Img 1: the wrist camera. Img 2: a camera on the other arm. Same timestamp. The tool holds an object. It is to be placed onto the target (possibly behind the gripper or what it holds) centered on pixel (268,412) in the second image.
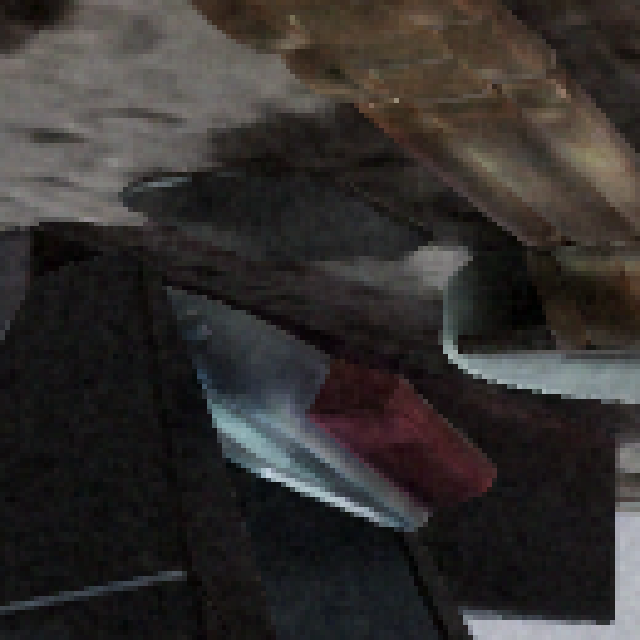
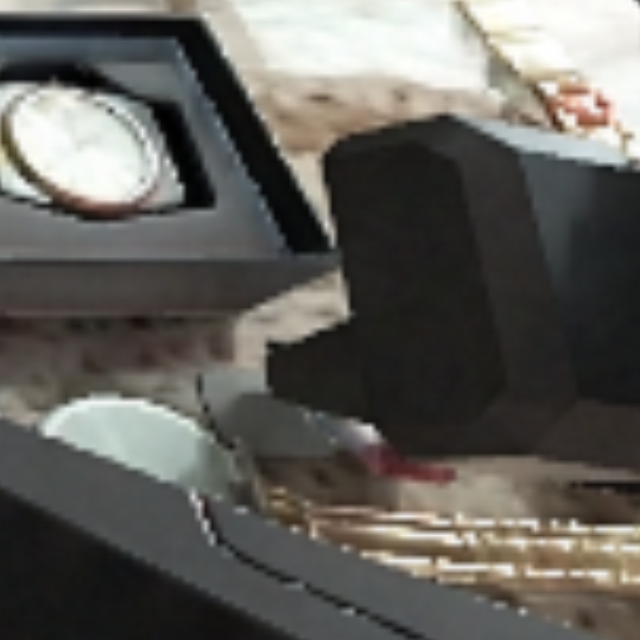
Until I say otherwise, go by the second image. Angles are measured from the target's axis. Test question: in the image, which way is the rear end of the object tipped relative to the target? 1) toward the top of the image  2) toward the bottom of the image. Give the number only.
1
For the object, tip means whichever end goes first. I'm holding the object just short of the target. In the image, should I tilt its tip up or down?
Up
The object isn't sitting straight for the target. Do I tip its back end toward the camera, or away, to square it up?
Toward
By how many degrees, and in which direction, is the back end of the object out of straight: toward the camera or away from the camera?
19.3°, away from the camera
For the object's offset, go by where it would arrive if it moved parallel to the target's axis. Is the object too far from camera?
Yes
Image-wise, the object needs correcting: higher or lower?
Higher
